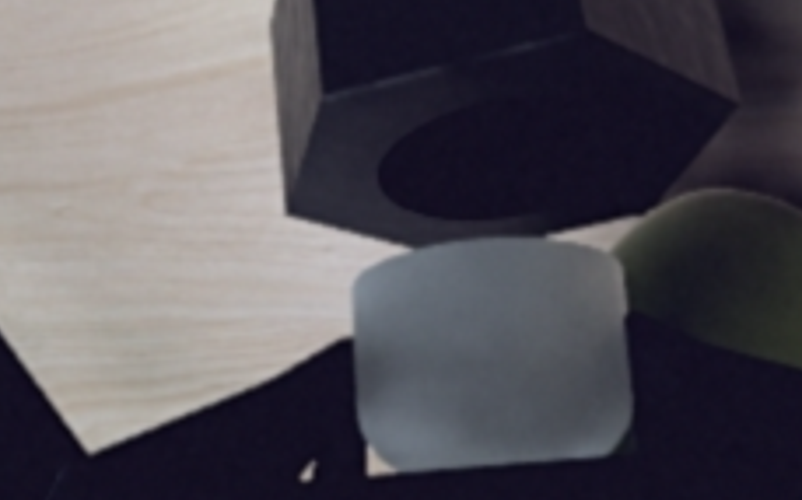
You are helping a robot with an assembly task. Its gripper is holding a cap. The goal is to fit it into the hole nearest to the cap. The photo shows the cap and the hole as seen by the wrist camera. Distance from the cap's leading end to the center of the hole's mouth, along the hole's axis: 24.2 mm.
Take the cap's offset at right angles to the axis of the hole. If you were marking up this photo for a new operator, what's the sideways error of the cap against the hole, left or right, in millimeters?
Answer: Left, 6.3 mm
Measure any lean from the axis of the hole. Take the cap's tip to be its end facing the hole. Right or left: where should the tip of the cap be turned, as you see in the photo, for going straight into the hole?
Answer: left
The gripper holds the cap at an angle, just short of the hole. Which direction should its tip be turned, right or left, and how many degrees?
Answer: Left, 5 degrees
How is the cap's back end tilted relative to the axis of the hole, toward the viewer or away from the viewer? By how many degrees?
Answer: away, 4°
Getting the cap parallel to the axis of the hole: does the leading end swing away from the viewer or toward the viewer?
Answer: away
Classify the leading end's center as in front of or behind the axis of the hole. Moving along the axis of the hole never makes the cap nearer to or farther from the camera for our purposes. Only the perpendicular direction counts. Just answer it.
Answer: in front
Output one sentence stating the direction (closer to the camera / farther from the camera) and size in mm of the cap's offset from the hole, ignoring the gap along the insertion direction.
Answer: The cap is 7.8 mm closer to the camera.
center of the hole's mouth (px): [506, 164]
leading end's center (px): [486, 281]
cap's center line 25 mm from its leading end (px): [496, 436]
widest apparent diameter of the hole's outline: 259 px
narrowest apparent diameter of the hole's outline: 115 px
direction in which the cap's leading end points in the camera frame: [-0.06, -0.93, 0.36]
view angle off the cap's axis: 72°
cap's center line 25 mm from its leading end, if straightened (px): [509, 433]
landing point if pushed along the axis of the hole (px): [466, 150]
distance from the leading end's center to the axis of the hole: 10.1 mm
